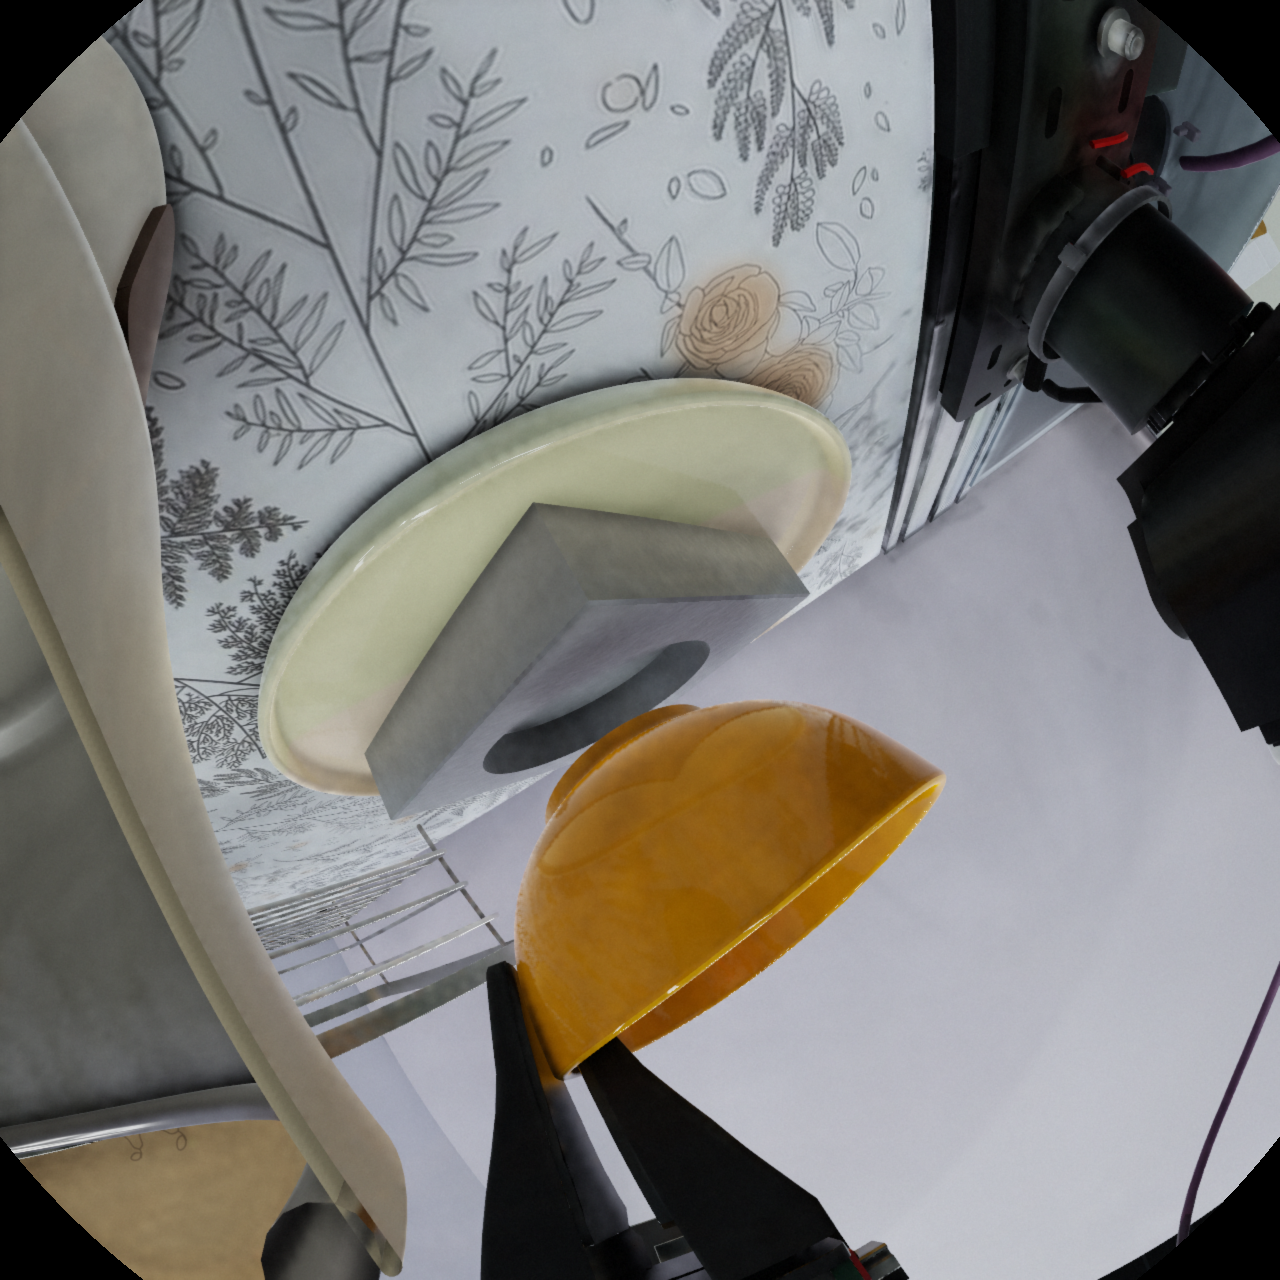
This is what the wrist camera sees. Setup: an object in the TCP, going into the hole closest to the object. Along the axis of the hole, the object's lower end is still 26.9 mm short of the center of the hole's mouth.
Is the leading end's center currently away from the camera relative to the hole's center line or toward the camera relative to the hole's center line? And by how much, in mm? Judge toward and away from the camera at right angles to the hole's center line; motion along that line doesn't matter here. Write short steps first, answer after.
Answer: Leading end at (632, 778), hole at (600, 713)
Gap along the axis ≈ 26.9 mm
Pushed straight in, it lands at (586, 694)
Its miss has a component of 23.4 px toward the camera
Scale that way ≈ 0.79 px/mm
Offset = 23.4 / 0.79 = 29.6 mm
So: toward, 29.6 mm
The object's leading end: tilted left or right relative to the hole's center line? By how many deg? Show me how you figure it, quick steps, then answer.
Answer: Leading end at (632, 778)
50 mm back along its center line: (749, 924)
If it were straight, that would be at (724, 936)
The difference has a component of 25.5 px right
At about 4.01 px/mm, that's 25.5 / 4.01 = 6.4 mm
Its rear end leans asin(6.4 / 50) = 7° that way, so its leading end points left
So: left, 7 degrees
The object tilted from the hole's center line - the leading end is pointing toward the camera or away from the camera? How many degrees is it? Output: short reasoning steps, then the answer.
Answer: If it were straight, the object would be seen about 85° from end-on
It's seen about 63° from end-on
Its rear end leans 85 - 63 = 22° toward the camera, so its leading end points away from the camera
So: away, 22 degrees
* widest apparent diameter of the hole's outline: 256 px
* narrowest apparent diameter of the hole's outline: 59 px
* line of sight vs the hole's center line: 77 degrees
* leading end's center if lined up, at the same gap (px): (639, 784)
